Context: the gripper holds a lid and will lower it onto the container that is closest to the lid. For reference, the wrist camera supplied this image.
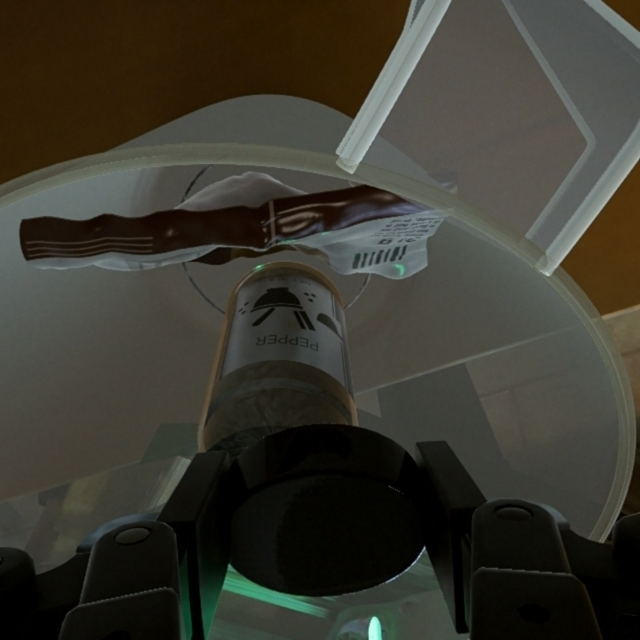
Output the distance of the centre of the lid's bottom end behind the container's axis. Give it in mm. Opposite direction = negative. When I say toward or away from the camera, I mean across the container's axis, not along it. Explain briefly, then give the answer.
Leading end at (322, 492), container at (278, 447)
Gap along the axis ≈ 21.7 mm
Pushed straight on, it lands at (320, 428)
Its miss has a component of 19.5 px toward the viewer
Scale that way ≈ 2.91 px/mm
Offset = 19.5 / 2.91 = 6.7 mm
Answer: -6.7
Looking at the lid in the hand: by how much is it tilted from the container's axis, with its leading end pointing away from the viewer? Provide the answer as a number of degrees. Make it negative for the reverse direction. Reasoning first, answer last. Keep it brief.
If it were straight, the lid would be seen about 47° from end-on
It's seen about 52° from end-on
Its tail end leans 52 - 47 = 5° away from the viewer, so its leading end points toward the viewer
Answer: -5
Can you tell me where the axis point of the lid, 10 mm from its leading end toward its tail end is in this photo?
(324, 531)
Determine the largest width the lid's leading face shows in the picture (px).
199
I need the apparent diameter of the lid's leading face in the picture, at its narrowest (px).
127
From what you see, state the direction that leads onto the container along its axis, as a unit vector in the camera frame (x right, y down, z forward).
[-0.02, -0.51, 0.86]
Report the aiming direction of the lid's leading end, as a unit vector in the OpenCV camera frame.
[-0.04, -0.58, 0.81]
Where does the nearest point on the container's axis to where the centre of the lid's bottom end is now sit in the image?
(274, 513)
